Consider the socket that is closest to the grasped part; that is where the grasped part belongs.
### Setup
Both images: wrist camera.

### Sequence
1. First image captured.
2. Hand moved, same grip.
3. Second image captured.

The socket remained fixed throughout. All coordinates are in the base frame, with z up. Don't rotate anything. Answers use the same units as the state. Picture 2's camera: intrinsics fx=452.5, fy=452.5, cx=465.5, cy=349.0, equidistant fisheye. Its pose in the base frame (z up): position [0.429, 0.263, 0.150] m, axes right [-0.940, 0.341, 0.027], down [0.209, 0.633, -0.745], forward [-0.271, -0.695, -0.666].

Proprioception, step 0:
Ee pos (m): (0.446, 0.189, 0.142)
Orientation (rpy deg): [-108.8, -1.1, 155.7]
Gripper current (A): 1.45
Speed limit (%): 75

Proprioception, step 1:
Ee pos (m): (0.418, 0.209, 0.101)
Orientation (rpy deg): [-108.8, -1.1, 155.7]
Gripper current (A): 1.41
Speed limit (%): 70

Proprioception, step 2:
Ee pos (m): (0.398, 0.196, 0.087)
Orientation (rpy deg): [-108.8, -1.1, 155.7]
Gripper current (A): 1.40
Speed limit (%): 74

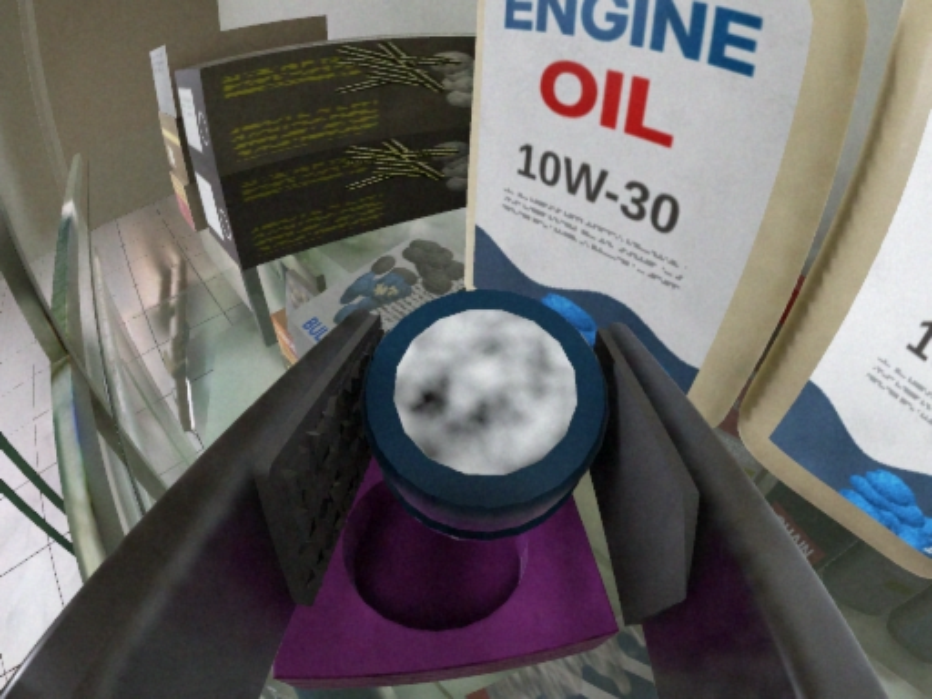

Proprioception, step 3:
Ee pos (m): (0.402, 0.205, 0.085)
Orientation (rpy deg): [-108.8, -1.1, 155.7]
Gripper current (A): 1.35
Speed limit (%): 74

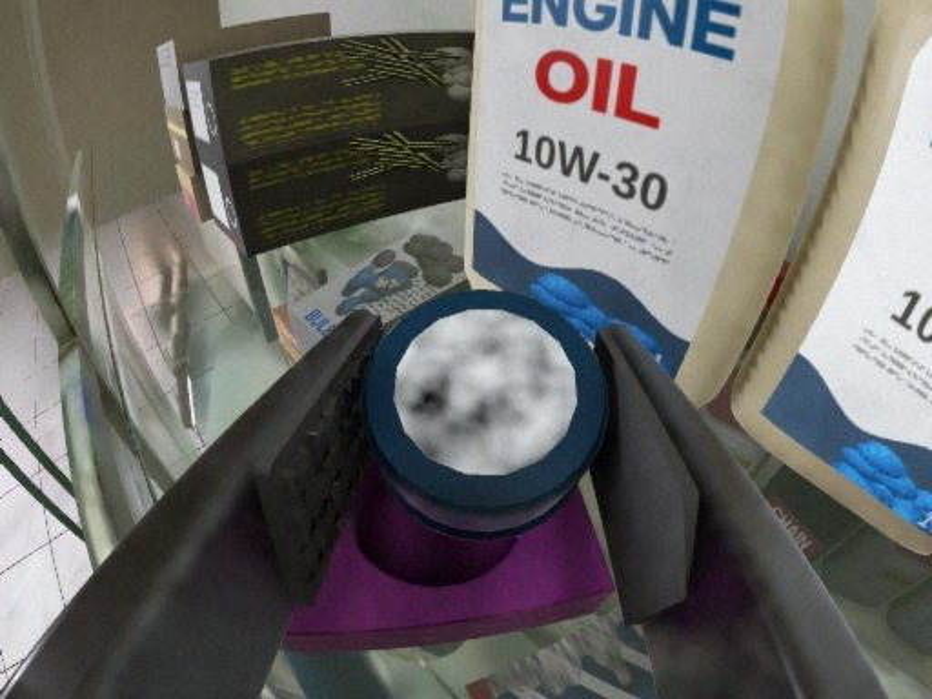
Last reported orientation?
[-108.8, -1.1, 155.7]
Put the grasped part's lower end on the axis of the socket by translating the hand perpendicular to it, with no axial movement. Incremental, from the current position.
(0.010, -0.002, 0.000)
